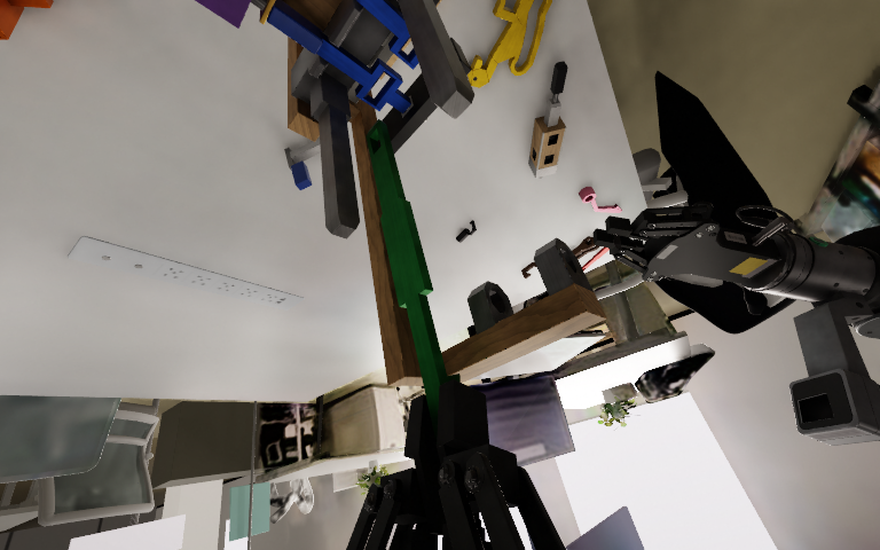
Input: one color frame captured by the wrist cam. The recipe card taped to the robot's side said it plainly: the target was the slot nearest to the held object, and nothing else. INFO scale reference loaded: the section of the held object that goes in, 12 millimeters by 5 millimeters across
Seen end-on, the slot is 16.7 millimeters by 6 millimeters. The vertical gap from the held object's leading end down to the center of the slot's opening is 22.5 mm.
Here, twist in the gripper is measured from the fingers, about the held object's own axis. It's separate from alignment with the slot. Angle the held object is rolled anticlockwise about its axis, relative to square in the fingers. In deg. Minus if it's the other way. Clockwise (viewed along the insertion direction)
0

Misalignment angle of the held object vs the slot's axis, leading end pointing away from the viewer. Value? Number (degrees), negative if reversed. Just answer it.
-3

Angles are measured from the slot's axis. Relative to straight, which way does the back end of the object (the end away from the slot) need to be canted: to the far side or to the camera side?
Camera side

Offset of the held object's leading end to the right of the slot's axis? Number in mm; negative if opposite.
-6.3

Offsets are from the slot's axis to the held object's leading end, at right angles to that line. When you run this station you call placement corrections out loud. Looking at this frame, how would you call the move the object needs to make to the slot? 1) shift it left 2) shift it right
2

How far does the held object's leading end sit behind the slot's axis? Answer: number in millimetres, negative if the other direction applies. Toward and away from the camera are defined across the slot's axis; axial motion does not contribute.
5.4

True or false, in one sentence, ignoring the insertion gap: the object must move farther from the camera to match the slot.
False, it must not move farther from the camera.

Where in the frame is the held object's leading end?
(374, 125)

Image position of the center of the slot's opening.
(379, 89)

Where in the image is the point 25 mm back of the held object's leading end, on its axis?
(383, 159)

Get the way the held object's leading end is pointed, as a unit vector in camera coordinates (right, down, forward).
[-0.24, -0.86, 0.45]

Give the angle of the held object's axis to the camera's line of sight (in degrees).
39

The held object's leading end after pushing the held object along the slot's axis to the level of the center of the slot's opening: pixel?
(370, 100)
